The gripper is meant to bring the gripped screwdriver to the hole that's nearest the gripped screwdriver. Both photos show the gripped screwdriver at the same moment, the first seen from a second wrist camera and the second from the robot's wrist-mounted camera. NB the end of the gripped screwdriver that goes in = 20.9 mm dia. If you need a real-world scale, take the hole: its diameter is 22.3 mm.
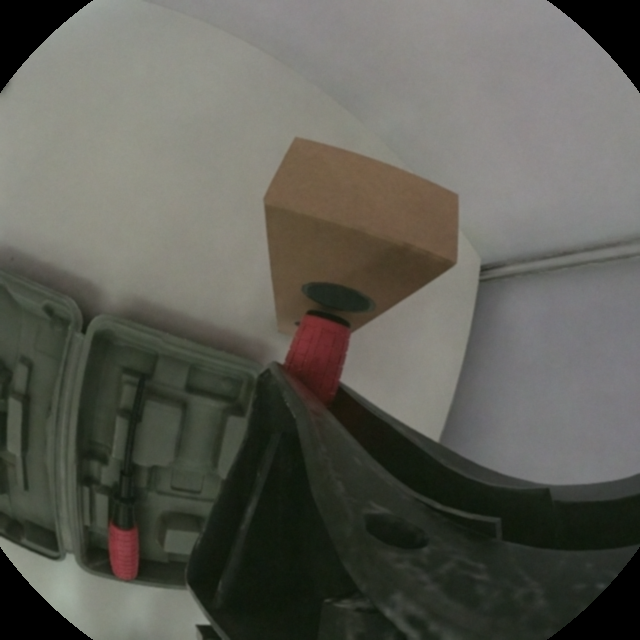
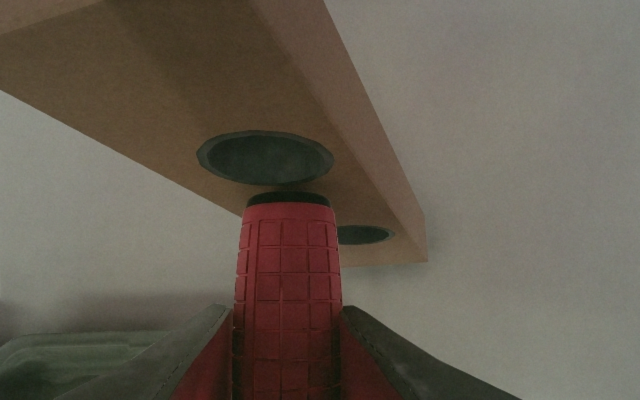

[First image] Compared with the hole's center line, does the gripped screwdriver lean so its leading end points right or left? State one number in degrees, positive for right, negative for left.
3

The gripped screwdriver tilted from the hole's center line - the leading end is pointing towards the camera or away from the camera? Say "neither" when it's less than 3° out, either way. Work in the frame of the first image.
Towards

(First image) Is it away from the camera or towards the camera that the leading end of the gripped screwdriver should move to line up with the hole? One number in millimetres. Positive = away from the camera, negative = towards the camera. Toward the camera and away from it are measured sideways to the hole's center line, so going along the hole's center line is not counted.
-11.1

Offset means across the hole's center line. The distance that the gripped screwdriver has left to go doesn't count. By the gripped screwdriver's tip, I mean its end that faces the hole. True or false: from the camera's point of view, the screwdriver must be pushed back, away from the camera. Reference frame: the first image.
False
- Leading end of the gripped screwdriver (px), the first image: (330, 314)
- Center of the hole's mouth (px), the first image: (338, 298)
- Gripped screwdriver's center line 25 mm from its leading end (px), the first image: (309, 377)
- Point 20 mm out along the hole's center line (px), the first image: (323, 356)
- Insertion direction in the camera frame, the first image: [0.26, -0.94, 0.23]
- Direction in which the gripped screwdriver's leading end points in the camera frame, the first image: [0.31, -0.94, 0.11]
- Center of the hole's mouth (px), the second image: (266, 162)
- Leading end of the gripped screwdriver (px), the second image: (289, 194)
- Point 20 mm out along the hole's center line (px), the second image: (262, 265)
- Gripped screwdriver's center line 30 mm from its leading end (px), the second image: (288, 341)
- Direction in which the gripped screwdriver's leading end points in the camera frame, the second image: [-0.01, -0.98, 0.20]
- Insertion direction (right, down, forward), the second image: [0.00, -0.95, 0.32]
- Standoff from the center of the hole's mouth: 2.9 mm
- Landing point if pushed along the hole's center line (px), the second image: (289, 182)
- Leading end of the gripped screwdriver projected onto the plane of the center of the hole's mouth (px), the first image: (332, 307)
